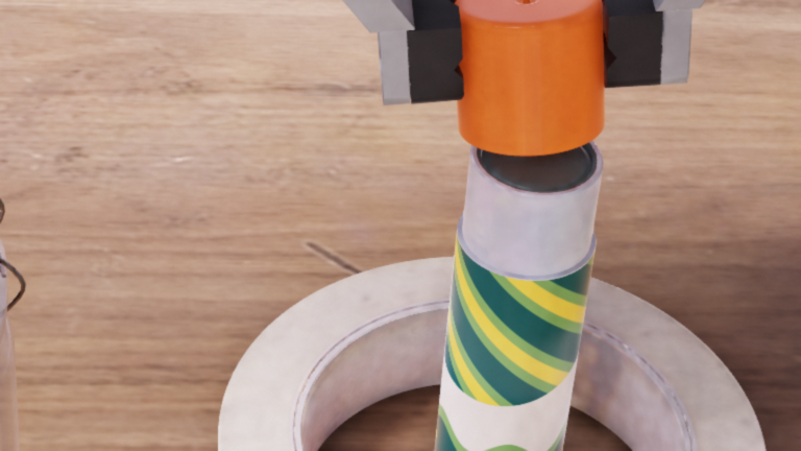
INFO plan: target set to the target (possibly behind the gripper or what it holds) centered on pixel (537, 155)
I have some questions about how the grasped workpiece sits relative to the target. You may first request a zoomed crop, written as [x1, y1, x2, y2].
[380, 0, 690, 310]
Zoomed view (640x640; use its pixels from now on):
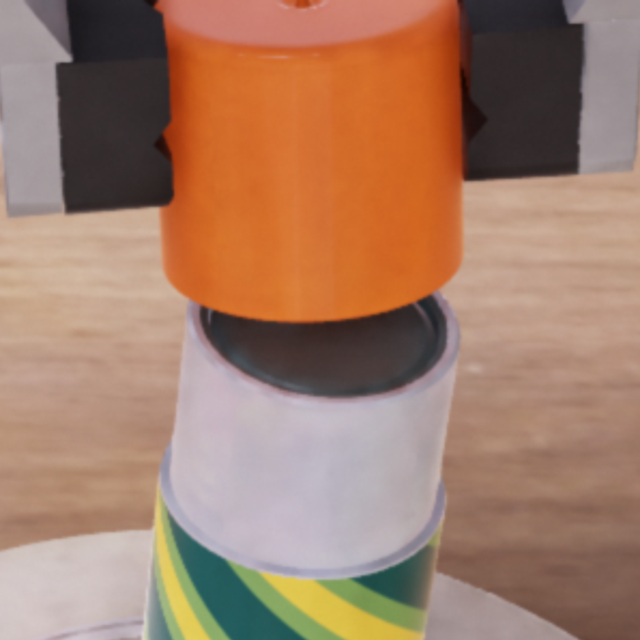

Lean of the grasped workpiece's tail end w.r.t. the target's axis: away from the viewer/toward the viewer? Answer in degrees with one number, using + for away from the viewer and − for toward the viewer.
+10.8

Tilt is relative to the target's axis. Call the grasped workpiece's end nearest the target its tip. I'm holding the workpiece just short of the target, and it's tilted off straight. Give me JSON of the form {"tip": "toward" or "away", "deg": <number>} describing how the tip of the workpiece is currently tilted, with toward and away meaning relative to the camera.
{"tip": "toward", "deg": 10.8}

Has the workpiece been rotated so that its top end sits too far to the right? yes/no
no

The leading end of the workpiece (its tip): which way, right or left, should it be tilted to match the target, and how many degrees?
Left, 8.6°

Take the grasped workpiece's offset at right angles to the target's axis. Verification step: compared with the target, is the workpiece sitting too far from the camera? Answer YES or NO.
YES

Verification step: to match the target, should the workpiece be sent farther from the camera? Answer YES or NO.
NO

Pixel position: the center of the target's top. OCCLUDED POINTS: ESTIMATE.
[324, 320]

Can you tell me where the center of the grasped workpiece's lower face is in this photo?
[312, 257]

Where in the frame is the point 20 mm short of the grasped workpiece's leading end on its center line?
[304, 43]

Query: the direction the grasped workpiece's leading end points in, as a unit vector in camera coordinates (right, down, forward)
[0.07, 0.89, 0.46]

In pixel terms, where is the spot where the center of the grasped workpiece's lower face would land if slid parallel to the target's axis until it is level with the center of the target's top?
[305, 310]

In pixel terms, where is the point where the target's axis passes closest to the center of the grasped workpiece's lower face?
[331, 267]
